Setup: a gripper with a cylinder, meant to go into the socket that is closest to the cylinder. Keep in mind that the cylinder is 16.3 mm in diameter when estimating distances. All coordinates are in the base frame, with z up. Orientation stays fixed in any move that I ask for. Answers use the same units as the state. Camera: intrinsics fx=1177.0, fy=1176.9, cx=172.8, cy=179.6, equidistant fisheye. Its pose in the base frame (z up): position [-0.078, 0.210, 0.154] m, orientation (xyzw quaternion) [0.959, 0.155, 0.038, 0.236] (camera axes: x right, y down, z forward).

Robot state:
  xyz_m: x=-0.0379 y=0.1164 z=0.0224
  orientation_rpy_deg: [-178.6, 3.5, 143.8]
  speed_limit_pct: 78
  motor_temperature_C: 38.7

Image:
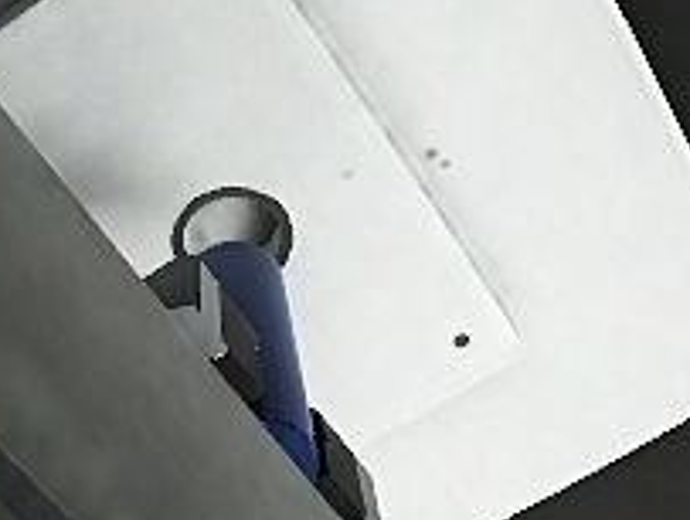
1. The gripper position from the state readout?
x=-0.0379 y=0.1164 z=0.0224
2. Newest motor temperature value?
38.7 C
